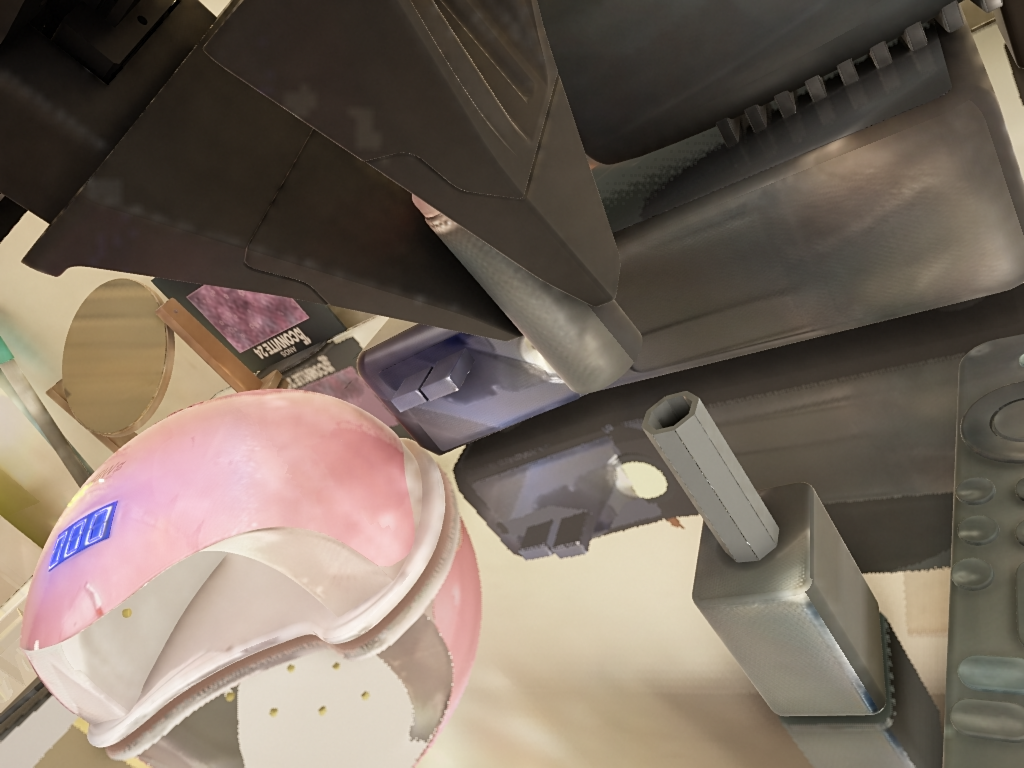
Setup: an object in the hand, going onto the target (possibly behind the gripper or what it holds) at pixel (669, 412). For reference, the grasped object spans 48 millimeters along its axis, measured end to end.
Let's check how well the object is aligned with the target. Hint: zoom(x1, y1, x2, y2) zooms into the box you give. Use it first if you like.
zoom(420, 200, 720, 500)
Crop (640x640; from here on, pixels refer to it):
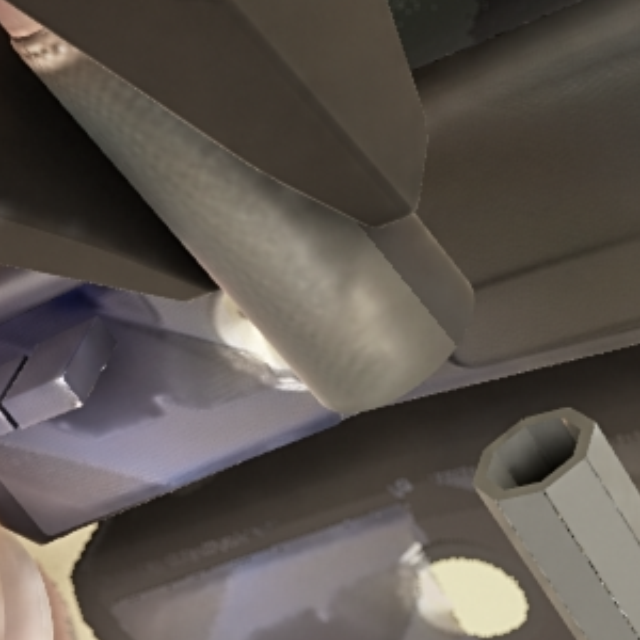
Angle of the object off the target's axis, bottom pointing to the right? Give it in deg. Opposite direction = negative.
5
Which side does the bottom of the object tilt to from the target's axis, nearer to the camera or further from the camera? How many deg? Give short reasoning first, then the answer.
If it were straight, the object would be seen about 65° from end-on
It's seen about 59° from end-on
Its upper end leans 65 - 59 = 6° nearer to the camera, so its bottom points further from the camera
=> 6° further
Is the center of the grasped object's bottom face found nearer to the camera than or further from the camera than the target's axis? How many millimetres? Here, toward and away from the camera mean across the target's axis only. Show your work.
Bottom at (391, 340), target at (532, 453)
Gap along the axis ≈ 18.4 mm
Pushed straight on, it lands at (488, 486)
Its miss has a component of 4.7 px nearer to the camera
Scale that way ≈ 5.63 px/mm
Offset = 4.7 / 5.63 = 0.8 mm
=> 0.8 mm nearer
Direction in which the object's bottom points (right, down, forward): [0.61, 0.65, 0.46]
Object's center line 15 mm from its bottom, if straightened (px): (304, 209)
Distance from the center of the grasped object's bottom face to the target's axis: 5.2 mm
